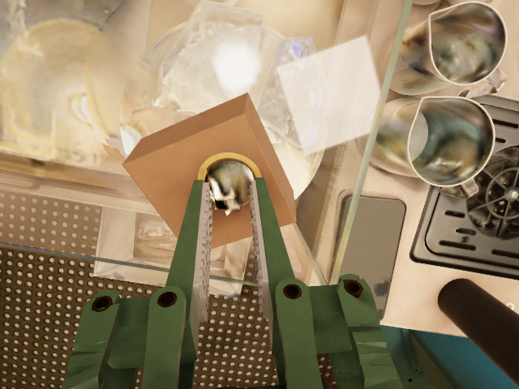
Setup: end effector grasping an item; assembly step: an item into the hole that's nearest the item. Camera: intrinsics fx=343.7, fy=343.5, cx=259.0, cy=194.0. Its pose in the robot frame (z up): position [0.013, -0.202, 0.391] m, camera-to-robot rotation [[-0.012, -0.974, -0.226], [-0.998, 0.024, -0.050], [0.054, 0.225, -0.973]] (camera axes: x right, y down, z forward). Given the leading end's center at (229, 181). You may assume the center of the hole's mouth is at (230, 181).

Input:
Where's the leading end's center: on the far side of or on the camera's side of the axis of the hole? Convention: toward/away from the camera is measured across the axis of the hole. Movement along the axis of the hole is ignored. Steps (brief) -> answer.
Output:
Leading end at (229, 181), hole at (230, 181)
Gap along the axis ≈ 3.2 mm
Pushed straight in, it lands at (230, 178)
Its miss has a component of 2.5 px towards the camera
Scale that way ≈ 1.51 px/mm
Offset = 2.5 / 1.51 = 1.7 mm
Answer: Camera's side
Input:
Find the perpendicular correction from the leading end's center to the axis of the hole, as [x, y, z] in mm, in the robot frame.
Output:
[-1.5, 0.1, -0.6]
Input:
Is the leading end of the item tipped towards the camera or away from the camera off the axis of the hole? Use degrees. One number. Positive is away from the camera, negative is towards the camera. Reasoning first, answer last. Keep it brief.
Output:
Leading end at (229, 181)
10 mm back along its center line: (229, 193)
If it were straight, that would be at (227, 191)
The difference has a component of 0.9 px away from the camera
At about 1.57 px/mm, that's 0.9 / 1.57 = 0.6 mm
Its rear end leans asin(0.6 / 10) = 3° that way, so its leading end points towards the camera
Answer: -3
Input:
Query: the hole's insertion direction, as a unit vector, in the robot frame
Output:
[0.36, -0.08, -0.93]
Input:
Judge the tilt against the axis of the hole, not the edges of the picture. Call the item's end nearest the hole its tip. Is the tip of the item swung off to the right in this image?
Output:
No.
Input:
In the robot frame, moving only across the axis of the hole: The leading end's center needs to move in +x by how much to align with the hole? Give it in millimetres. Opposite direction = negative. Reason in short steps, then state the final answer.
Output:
Move right ≈ 0.2 mm, along [-0.21, -0.98, 0.01]
Move away from the camera ≈ 1.7 mm, along [-0.91, 0.20, -0.37]
x: 0.2 × -0.21 + 1.7 × -0.91 = -1.6 mm
Answer: -1.6
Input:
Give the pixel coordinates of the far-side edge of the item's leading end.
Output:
(225, 200)
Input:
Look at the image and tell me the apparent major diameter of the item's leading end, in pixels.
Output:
49 px
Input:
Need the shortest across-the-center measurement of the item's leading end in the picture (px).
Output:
39 px
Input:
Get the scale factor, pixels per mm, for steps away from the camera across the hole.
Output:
1.5
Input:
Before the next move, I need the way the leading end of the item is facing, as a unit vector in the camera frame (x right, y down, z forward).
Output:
[-0.08, -0.62, 0.78]
